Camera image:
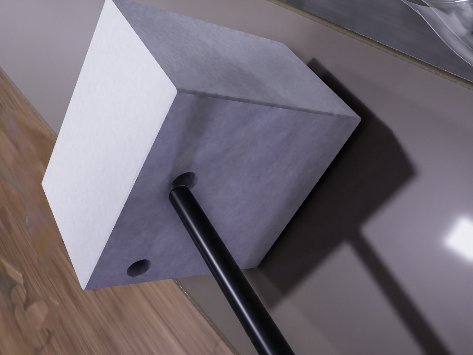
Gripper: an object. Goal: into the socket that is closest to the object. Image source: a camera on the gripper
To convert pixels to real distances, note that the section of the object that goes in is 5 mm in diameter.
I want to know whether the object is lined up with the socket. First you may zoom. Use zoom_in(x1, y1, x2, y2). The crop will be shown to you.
zoom_in(100, 100, 290, 290)
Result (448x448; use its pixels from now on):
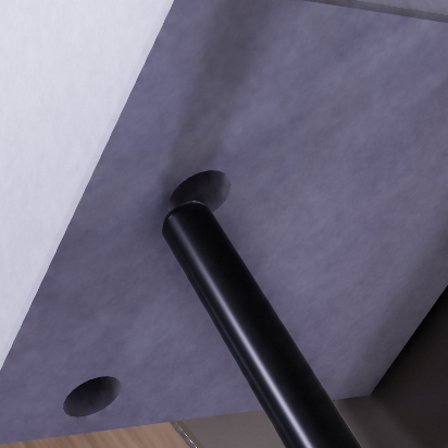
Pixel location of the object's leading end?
[181, 214]
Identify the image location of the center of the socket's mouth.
[199, 196]
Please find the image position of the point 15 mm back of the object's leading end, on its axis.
[267, 355]
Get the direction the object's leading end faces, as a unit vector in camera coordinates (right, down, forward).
[-0.51, -0.72, 0.47]
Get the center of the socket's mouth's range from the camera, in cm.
10.3 cm
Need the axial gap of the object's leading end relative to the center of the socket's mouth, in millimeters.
1.2
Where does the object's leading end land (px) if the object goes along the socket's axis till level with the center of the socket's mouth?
[175, 205]
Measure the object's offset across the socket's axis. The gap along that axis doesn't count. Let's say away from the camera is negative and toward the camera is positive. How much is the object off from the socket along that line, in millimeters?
+0.7 mm
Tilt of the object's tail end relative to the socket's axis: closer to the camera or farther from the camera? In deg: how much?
7° farther
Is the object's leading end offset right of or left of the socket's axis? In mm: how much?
2.1 mm left
